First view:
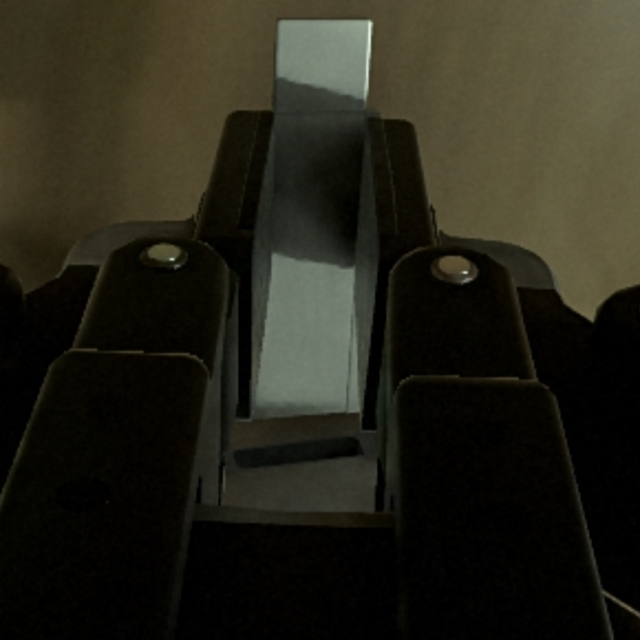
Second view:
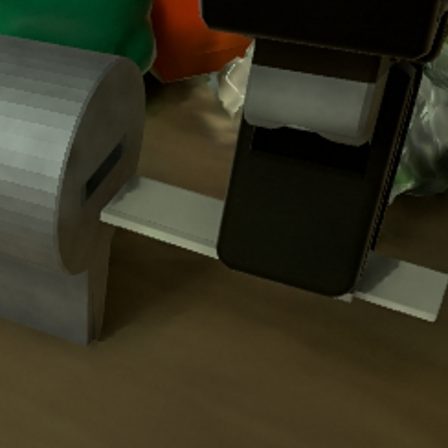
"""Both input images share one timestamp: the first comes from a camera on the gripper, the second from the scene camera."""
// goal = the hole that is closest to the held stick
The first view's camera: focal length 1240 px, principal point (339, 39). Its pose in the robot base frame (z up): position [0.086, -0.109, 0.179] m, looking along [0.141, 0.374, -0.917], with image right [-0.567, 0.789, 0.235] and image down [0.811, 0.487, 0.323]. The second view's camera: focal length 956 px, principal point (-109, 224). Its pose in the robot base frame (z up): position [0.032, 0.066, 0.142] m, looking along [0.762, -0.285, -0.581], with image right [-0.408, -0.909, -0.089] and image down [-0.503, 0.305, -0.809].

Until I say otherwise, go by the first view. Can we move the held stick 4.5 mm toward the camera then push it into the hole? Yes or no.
No. Tilt the held stick's back end 3 degrees toward the camera, pivoting on its leading end. Then make that move, and push it straight in.
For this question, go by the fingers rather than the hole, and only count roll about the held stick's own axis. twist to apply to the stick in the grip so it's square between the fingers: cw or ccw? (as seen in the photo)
cw
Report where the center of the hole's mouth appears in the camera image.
(298, 452)
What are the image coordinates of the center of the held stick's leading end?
(303, 412)
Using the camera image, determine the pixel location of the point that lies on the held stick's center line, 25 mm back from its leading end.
(312, 244)
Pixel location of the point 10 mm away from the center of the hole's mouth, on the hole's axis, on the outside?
(301, 388)
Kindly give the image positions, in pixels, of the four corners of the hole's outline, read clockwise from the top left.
(232, 450), (356, 435), (365, 455), (237, 470)
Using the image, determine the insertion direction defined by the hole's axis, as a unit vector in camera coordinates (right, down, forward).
[-0.05, 0.95, 0.32]
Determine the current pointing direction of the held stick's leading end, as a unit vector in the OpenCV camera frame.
[-0.06, 0.96, 0.27]
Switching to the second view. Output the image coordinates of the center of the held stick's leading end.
(116, 196)
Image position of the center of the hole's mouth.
(104, 169)
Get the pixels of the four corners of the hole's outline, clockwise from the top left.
(122, 137), (121, 155), (85, 202), (85, 183)
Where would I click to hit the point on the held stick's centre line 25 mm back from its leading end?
(250, 238)
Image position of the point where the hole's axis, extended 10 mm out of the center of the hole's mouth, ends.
(156, 181)
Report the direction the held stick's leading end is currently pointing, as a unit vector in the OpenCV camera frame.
[-0.83, -0.31, 0.47]
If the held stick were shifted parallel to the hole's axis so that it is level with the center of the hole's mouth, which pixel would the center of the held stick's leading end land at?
(100, 192)
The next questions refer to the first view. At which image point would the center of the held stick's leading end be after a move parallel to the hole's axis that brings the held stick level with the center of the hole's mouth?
(302, 432)
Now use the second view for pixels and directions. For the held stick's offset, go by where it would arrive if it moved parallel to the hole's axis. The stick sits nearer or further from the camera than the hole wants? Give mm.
Further, 1.3 mm.
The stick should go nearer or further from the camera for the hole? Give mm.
Nearer, 1.3 mm.
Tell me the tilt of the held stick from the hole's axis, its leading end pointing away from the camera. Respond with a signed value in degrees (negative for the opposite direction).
-1
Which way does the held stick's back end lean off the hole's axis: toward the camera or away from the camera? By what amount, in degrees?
1 degree away
